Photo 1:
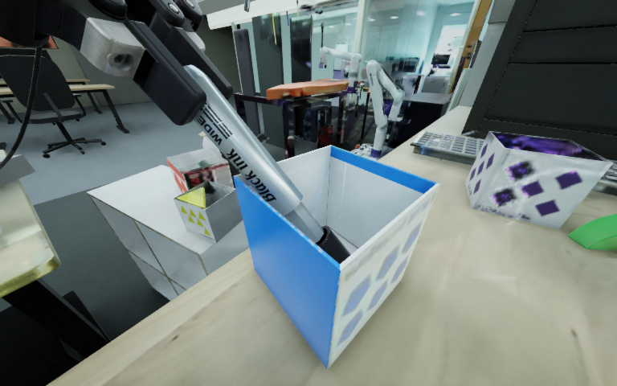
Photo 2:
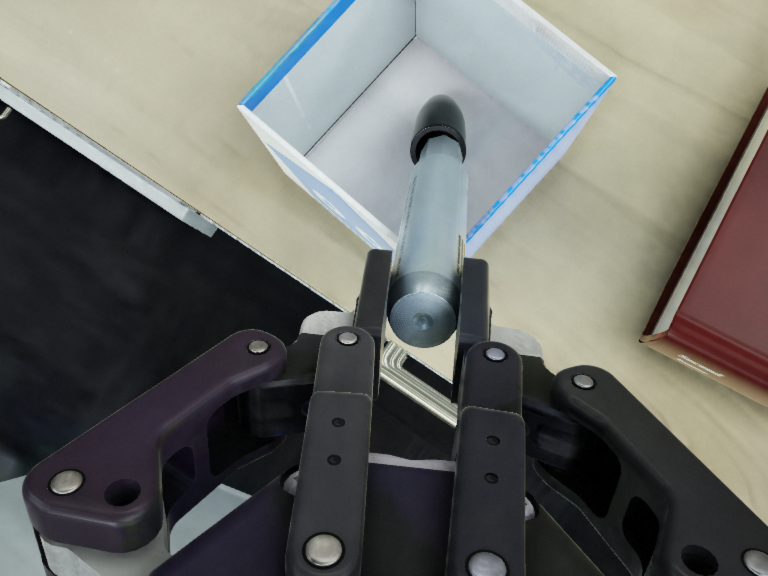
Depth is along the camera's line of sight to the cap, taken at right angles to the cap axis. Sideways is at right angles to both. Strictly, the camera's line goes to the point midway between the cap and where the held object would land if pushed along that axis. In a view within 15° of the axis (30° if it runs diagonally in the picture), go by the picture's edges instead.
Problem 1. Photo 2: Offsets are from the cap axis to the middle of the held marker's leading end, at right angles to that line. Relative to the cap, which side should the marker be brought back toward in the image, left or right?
Left
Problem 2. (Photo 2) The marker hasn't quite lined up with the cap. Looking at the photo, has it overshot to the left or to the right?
It has overshot to the right.
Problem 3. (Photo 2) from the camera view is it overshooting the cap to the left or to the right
to the right
